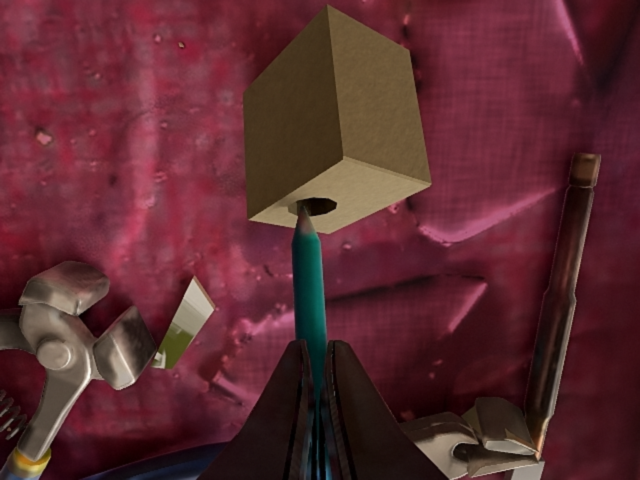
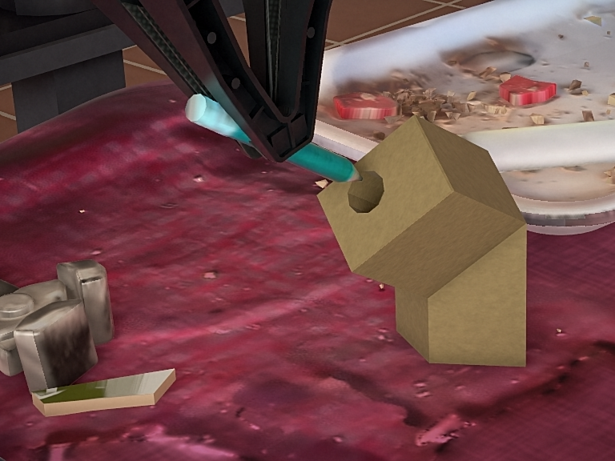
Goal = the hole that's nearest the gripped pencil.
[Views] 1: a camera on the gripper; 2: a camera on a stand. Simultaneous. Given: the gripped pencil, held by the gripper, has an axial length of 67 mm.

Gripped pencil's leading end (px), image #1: (302, 206)
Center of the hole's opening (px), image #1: (312, 207)
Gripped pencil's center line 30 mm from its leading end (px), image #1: (309, 334)
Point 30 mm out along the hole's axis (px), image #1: (322, 331)
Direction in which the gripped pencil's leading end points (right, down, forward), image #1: [-0.06, -0.95, 0.31]
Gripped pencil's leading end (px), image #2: (361, 179)
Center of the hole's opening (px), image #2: (365, 192)
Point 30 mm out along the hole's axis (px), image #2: (297, 164)
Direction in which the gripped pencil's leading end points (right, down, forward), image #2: [0.63, 0.24, 0.74]
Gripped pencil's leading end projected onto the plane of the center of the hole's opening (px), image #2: (363, 179)
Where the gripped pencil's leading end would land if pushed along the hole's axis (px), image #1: (302, 203)
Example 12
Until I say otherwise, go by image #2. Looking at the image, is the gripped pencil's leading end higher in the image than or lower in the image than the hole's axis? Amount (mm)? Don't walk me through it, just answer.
Higher, 2.8 mm
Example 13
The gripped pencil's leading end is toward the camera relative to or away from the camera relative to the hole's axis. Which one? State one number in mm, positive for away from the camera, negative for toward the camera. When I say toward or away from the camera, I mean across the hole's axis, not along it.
2.5
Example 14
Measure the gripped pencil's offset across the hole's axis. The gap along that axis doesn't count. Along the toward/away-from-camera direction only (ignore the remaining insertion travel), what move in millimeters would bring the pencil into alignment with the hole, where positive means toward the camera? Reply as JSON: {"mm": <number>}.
{"mm": 2.5}
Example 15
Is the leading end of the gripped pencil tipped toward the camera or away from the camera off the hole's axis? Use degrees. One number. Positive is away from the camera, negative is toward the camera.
-1
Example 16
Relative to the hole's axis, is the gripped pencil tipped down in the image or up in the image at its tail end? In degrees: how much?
0 deg
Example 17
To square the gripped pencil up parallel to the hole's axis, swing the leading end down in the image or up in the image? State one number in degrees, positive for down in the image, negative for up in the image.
0
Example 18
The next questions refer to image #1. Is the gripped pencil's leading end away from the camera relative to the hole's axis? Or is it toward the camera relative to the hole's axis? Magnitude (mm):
Toward, 3.0 mm
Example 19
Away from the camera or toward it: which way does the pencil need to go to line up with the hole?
away
